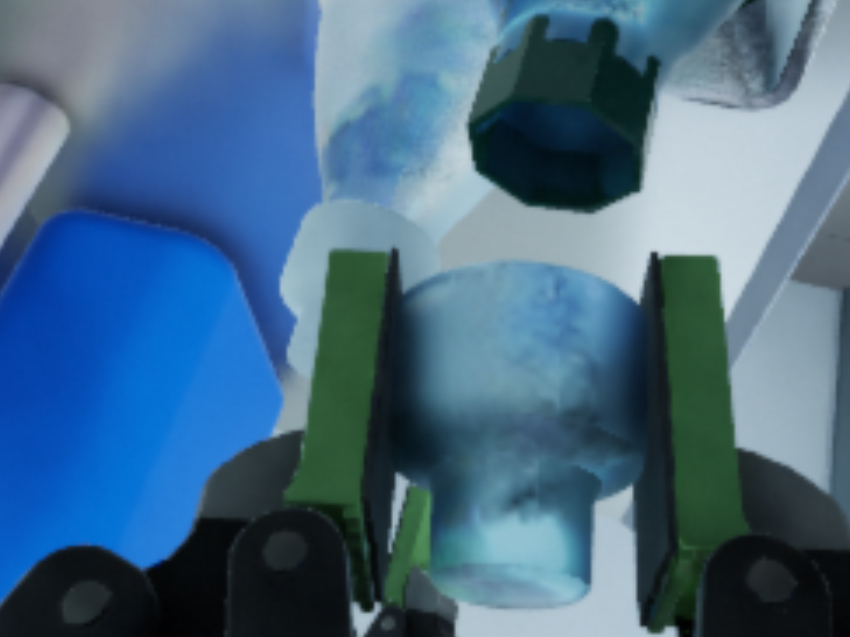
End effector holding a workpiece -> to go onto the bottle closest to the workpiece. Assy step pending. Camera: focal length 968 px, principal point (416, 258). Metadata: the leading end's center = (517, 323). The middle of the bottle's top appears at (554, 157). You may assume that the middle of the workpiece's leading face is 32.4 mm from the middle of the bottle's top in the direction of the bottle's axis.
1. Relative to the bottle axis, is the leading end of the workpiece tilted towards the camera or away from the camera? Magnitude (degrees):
1° away

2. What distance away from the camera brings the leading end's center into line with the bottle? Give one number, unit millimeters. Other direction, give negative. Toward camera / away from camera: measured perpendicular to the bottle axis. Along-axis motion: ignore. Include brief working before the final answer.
Leading end at (517, 323), bottle at (554, 157)
Gap along the axis ≈ 32.4 mm
Pushed straight on, it lands at (564, 143)
Its miss has a component of 16.9 px towards the camera
Scale that way ≈ 4.08 px/mm
Offset = 16.9 / 4.08 = 4.1 mm
Final answer: +4.1

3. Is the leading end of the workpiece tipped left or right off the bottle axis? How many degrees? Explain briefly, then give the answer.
Leading end at (517, 323)
30 mm back along its center line: (510, 543)
If it were straight, that would be at (462, 535)
The difference has a component of 48.1 px right
At about 8.4 px/mm, that's 48.1 / 8.4 = 5.7 mm
Its rear end leans asin(5.7 / 30) = 11° that way, so its leading end points left
Final answer: 11° left

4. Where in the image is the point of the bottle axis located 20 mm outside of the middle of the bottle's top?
(526, 262)

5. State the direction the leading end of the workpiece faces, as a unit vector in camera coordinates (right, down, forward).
[0.09, -0.84, 0.53]
